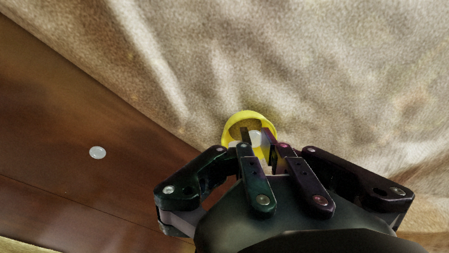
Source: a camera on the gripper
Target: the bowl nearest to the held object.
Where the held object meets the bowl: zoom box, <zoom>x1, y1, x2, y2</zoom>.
<zoom>220, 80, 330, 190</zoom>
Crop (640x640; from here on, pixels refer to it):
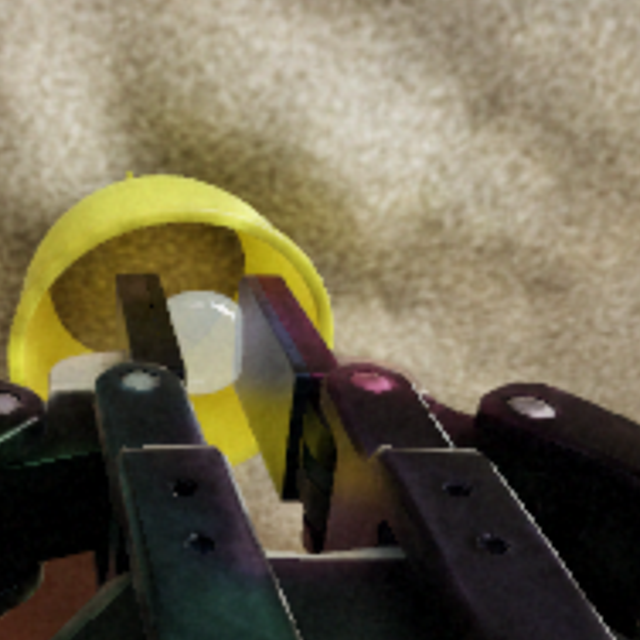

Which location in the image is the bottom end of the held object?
(193, 334)

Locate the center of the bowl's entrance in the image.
(171, 357)

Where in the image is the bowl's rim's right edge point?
(318, 312)

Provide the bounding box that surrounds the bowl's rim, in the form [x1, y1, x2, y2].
[22, 223, 319, 474]

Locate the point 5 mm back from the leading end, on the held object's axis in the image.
(198, 347)

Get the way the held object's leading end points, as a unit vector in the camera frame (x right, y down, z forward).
[-0.01, -0.36, 0.93]

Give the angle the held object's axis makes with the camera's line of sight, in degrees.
26

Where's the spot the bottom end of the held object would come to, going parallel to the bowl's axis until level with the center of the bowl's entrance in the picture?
(191, 327)

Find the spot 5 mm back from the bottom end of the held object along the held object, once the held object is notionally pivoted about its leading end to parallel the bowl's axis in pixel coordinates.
(199, 350)

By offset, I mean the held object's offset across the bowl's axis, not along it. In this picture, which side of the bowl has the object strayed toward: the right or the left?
It has strayed toward the right.

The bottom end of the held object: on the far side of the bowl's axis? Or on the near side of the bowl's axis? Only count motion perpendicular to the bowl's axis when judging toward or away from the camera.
near side

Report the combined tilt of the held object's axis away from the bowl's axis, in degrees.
8
